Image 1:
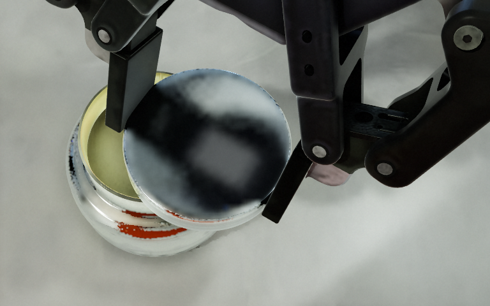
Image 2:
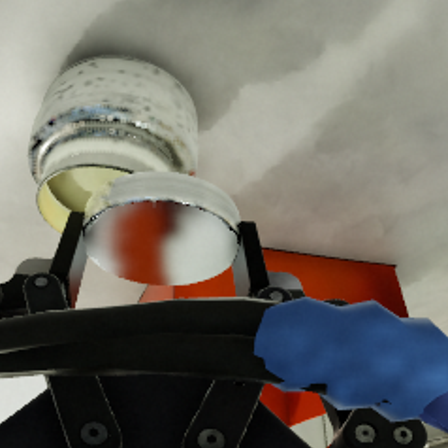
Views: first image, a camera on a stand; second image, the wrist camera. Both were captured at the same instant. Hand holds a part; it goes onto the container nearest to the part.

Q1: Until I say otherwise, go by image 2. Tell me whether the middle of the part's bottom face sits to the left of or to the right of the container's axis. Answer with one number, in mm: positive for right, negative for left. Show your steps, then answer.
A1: Leading end at (162, 222), container at (103, 212)
Gap along the axis ≈ 4.9 mm
Pushed straight on, it lands at (162, 213)
Its miss has a component of 58.6 px right
Scale that way ≈ 2.4 px/mm
Offset = 58.6 / 2.4 = 24.4 mm
=> 24.4

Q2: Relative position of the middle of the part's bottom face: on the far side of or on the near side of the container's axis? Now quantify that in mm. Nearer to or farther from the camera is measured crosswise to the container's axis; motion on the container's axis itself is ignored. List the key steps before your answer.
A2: Image 2: leading end at (162, 222), container at (103, 212)
Image 1: leading end at (207, 153), container at (151, 132)
Let g be the gap along the axis, d the offset away from image 2's camera, and s the offset to the right in image 2
s ≈ 24.5 mm
In image 2 it looks 0.3 mm out along the axis: 0.81 g + 0.58 d - 0.05 s = 0.3
In image 1 it looks -11.3 mm out along the axis: 0.41 g - 0.63 d - 0.65 s = -11.3
Solving: g = 4.9 mm, d = -4.2 mm
=> near side, 4.2 mm
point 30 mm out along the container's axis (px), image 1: (145, 97)
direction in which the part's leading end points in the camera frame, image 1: [-0.10, 0.38, 0.92]
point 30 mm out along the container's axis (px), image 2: (94, 275)
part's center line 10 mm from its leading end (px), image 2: (160, 243)
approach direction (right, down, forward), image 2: [0.02, -0.70, 0.72]
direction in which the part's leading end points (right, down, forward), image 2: [0.03, -0.69, 0.72]
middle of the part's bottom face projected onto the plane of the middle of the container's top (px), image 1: (207, 157)

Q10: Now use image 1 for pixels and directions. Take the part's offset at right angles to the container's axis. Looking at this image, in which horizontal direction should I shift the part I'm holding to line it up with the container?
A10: To the left.
